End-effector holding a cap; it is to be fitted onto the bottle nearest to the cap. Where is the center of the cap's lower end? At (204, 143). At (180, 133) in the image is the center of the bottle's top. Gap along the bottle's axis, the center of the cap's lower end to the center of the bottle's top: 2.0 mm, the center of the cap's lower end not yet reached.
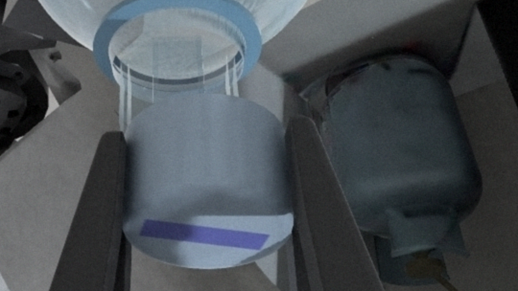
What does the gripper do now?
Tilt the cap's rear end 4° away from the camera, pivoting on its leading end. Move the cap 4.2 mm left. Then push it straight on.

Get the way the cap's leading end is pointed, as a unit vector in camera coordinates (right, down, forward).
[0.03, -0.73, 0.68]

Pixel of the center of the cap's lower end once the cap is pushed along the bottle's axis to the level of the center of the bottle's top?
(203, 134)
